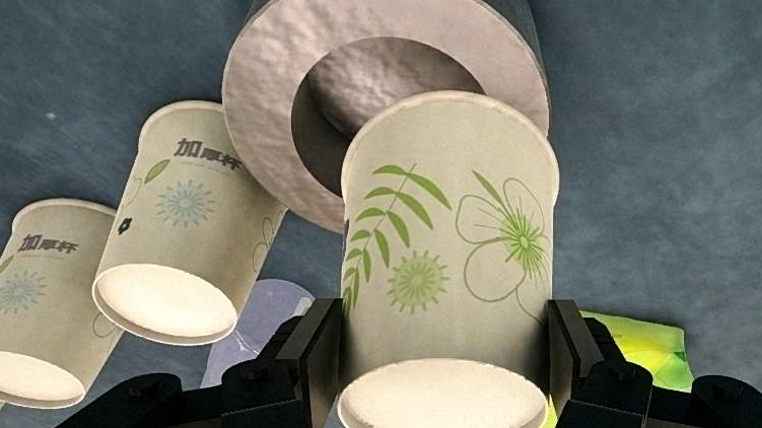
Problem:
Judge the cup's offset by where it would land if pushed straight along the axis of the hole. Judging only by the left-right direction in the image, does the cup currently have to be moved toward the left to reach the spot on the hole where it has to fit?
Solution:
Yes
